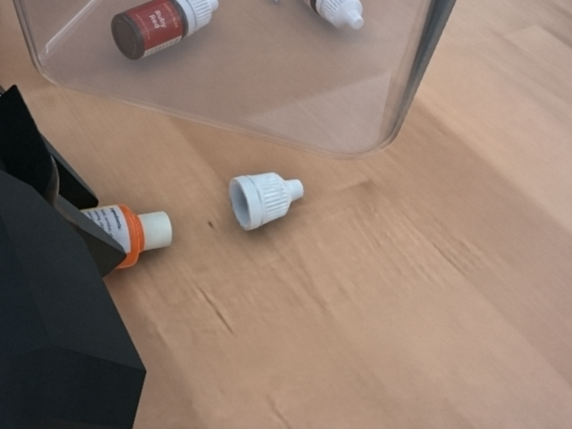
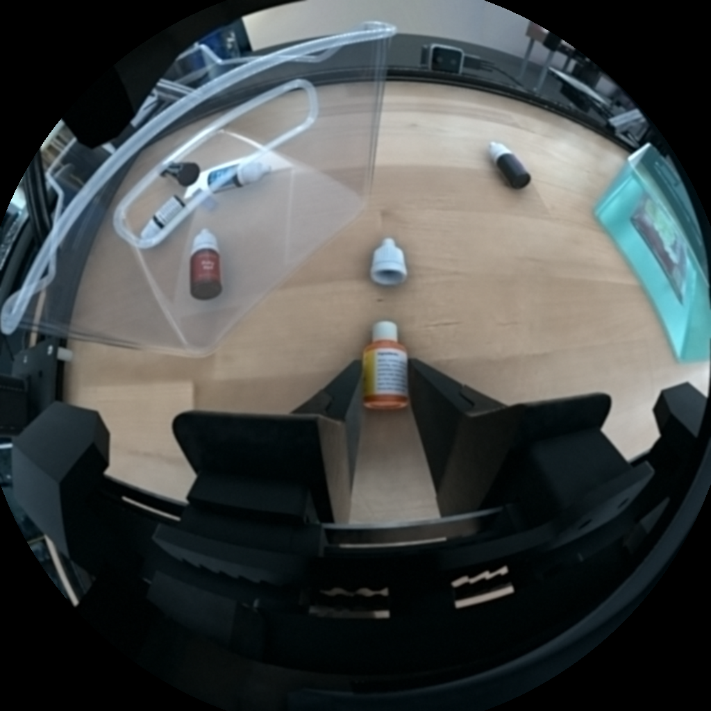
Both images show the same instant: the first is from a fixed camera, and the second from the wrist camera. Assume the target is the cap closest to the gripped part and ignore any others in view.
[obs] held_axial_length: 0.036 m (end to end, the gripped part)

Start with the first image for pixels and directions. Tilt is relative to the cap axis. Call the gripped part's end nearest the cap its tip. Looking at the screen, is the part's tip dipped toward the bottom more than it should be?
Yes
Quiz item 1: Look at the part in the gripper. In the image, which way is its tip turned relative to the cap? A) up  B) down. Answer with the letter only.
B
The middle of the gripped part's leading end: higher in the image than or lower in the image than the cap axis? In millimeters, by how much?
Lower, 1.0 mm
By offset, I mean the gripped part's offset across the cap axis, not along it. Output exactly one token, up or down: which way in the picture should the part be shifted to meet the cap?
up
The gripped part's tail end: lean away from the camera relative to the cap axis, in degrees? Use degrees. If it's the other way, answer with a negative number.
-9
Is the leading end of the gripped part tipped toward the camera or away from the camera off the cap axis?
Away
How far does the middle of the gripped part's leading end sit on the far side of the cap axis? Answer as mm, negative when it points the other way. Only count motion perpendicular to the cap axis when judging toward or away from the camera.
3.4
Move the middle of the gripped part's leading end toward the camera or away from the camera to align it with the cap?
Toward
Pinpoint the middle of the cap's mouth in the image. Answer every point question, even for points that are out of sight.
[239, 204]
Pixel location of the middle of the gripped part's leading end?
[164, 228]
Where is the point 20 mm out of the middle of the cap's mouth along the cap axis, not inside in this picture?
[179, 221]
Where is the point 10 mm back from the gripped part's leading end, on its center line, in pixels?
[133, 233]
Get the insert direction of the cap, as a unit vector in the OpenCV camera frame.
[0.89, -0.26, 0.37]
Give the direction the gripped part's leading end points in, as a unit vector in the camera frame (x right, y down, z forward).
[0.85, -0.15, 0.51]
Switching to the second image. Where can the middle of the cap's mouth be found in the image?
[388, 277]
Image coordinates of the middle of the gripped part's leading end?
[384, 327]
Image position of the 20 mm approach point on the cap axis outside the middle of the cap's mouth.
[388, 316]
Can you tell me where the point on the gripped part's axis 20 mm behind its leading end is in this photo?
[385, 368]
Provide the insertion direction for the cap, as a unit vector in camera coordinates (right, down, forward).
[0.04, -0.98, 0.19]
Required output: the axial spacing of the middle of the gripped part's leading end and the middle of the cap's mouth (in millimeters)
24.2 mm
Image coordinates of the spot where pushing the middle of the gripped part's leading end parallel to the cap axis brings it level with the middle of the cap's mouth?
[385, 280]
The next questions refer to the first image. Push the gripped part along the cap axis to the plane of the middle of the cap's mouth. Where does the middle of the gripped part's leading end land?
[237, 208]
